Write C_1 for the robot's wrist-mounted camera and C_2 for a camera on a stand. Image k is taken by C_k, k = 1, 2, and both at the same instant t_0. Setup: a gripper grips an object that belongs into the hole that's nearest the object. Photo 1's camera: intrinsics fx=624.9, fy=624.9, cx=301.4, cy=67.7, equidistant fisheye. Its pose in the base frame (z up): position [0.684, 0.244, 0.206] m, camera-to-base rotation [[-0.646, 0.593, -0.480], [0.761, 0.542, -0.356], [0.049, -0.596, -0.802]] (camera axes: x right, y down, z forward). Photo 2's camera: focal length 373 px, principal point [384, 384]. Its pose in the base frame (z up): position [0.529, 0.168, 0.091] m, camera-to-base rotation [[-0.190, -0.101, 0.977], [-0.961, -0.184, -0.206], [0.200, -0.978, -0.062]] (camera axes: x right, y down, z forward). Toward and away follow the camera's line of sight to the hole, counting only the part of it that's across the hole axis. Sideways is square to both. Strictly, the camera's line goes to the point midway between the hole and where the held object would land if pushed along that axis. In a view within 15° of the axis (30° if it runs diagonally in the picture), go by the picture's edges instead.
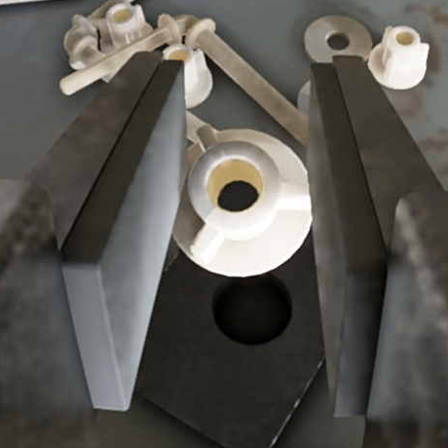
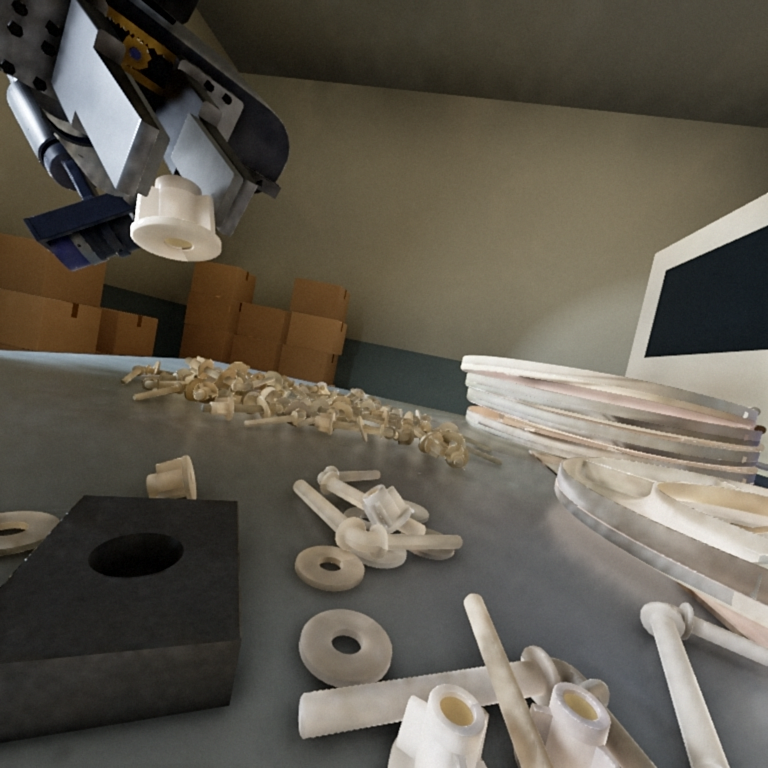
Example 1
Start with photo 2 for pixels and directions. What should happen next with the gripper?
Tilt the object's top 7° right and 15° toward the camera, pivoting on its lower end. Move the object 3.1 mm right and 6.9 mm toward the camera. Then guide it straight in.
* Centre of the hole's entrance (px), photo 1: [251, 306]
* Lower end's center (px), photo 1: [239, 202]
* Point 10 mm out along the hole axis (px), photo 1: [251, 297]
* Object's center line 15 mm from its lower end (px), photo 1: [235, 188]
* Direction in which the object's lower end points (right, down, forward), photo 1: [-0.07, 0.34, 0.94]
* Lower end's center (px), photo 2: [178, 244]
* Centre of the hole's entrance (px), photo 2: [138, 553]
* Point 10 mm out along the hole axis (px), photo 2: [144, 521]
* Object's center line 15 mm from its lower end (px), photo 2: [179, 198]
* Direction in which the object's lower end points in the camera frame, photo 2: [0.04, 0.99, -0.10]
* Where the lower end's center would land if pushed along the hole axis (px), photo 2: [129, 542]
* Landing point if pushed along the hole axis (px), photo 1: [252, 329]
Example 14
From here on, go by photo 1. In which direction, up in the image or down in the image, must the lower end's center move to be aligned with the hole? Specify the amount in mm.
Up, 7.6 mm
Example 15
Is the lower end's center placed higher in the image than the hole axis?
No
